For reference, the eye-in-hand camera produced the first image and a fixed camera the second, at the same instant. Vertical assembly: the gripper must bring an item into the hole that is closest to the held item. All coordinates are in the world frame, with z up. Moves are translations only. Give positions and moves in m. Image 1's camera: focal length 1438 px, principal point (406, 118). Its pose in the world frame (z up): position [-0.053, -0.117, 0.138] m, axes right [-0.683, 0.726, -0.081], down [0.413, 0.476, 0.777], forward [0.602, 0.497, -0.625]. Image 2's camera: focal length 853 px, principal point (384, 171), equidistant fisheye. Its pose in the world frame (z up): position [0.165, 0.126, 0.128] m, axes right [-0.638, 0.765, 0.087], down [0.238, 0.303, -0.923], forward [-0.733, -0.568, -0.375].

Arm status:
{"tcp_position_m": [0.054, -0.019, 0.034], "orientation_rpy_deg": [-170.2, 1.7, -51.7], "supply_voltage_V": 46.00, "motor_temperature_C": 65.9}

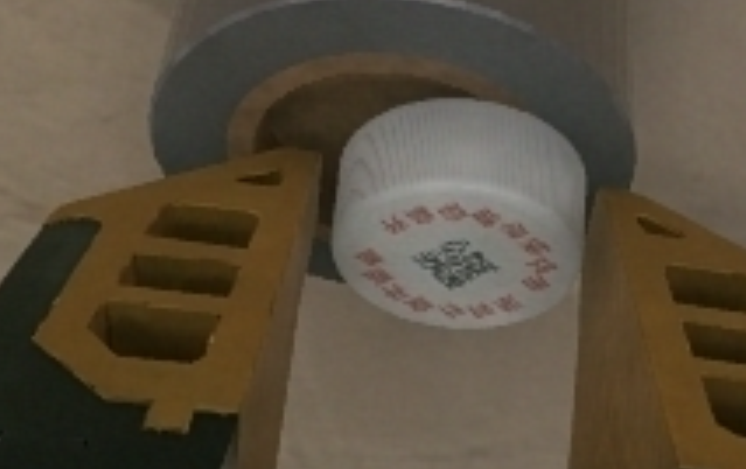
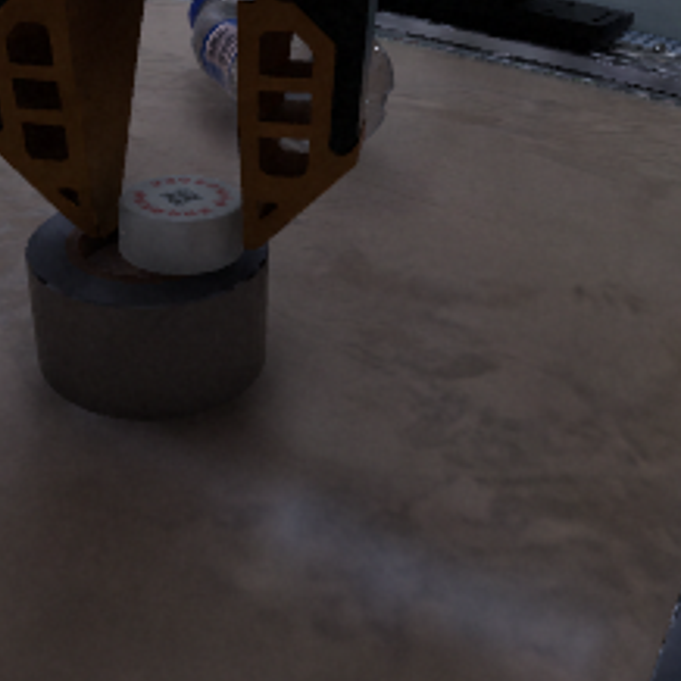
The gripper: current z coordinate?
0.034
